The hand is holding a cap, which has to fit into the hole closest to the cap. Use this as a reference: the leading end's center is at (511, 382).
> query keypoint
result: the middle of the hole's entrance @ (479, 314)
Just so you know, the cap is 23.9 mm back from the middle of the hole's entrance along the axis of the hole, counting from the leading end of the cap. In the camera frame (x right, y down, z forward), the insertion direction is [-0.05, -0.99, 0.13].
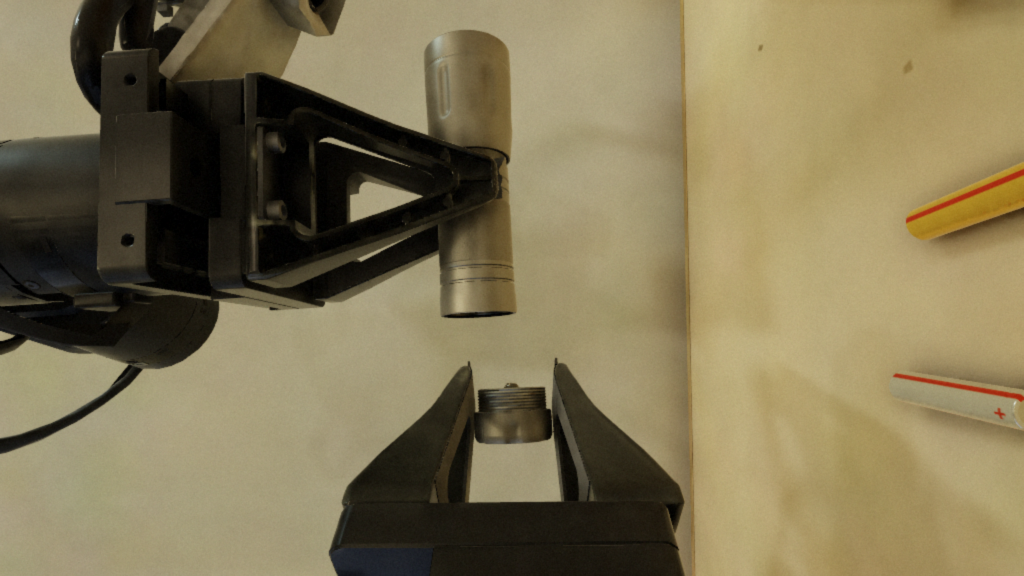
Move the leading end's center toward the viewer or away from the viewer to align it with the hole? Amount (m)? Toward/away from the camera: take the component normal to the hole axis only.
Unclear from this view: probably between 0.0130 m toward and 0.0050 m away. I'd look again from closer, or from another side.
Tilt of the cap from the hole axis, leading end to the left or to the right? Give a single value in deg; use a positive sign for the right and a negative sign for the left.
1
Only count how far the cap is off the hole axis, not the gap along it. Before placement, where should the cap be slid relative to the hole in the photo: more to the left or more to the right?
It should be slid more to the left.
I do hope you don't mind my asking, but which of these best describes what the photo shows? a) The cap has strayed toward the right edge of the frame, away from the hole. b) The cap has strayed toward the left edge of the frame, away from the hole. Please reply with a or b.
a
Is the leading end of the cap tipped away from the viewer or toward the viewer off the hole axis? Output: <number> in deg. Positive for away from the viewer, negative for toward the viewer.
5
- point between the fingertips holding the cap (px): (512, 377)
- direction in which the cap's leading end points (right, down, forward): [-0.04, -0.98, 0.21]
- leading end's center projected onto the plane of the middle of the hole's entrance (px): (507, 314)
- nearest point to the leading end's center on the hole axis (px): (482, 384)
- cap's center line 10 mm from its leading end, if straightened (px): (513, 412)
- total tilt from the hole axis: 5 degrees
